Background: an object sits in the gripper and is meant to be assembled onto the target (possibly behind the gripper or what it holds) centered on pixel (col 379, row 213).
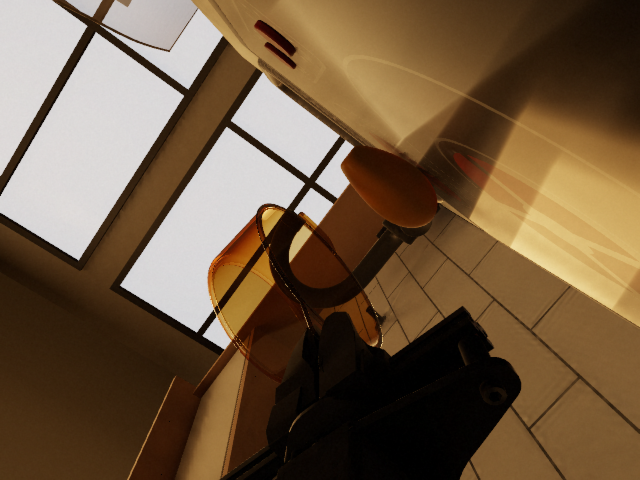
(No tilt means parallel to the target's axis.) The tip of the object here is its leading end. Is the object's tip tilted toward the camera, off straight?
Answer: Yes.
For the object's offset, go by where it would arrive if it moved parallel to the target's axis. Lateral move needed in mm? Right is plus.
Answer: 3 mm
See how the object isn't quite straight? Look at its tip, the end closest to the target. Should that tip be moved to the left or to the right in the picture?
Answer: Left
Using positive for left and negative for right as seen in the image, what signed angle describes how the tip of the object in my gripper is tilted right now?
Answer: -12.7°
